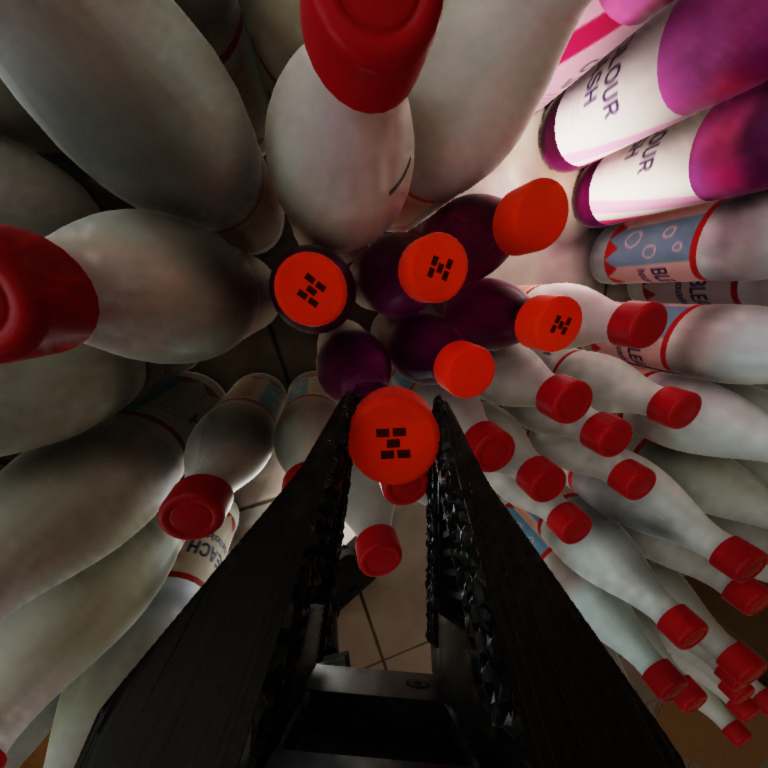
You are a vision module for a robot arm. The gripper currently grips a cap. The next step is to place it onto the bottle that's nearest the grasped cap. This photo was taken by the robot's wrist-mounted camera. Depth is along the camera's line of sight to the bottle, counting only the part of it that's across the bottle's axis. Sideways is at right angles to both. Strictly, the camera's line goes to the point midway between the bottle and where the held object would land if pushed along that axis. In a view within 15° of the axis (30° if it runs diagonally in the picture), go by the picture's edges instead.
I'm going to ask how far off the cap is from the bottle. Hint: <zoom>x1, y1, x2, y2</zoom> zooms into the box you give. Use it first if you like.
<zoom>270, 310, 460, 500</zoom>
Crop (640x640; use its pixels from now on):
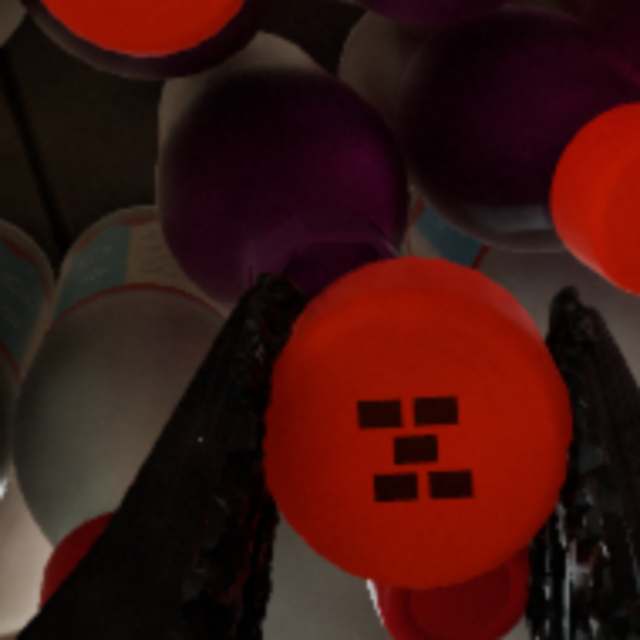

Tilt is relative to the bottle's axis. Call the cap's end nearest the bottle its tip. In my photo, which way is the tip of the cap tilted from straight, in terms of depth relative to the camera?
Away from the camera

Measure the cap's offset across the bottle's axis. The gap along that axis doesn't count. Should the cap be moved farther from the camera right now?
Yes

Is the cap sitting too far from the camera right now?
No

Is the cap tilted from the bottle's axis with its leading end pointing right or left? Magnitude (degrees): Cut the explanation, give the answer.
right, 9°

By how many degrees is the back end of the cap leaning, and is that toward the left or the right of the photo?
9°, toward the left.

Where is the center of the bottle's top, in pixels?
[337, 307]

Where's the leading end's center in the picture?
[414, 394]

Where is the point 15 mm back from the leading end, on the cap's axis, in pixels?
[415, 445]

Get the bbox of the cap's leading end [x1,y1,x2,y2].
[275, 256, 554, 525]

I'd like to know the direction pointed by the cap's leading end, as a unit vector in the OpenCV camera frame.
[0.02, -0.15, 0.99]

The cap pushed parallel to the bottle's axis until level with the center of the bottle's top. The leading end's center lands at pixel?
[348, 275]
